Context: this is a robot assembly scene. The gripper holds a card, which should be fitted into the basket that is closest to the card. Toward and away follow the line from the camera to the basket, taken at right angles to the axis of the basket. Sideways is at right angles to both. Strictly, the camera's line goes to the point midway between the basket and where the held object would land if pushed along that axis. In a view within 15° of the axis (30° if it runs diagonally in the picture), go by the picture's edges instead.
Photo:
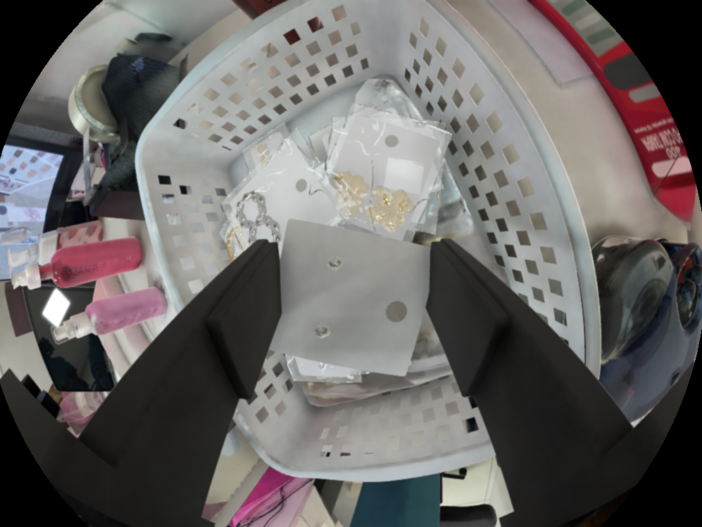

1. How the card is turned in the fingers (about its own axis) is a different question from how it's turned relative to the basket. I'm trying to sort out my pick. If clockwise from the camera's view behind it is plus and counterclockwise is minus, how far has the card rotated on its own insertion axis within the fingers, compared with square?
12°

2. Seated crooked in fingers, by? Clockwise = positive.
+12°

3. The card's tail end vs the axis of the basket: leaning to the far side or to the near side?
Near side

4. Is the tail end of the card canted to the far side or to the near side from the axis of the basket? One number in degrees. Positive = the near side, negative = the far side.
14

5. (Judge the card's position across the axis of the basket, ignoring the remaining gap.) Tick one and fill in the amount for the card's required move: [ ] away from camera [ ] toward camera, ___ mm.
Away from camera, 4.9 mm

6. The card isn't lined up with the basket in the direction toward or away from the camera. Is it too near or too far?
Too near
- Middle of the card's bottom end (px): (349, 302)
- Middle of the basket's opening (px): (316, 242)
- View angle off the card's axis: 12 degrees
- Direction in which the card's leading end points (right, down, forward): [0.03, -0.08, 1.00]
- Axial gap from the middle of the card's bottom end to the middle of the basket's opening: 12.0 mm
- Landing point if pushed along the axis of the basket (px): (357, 292)
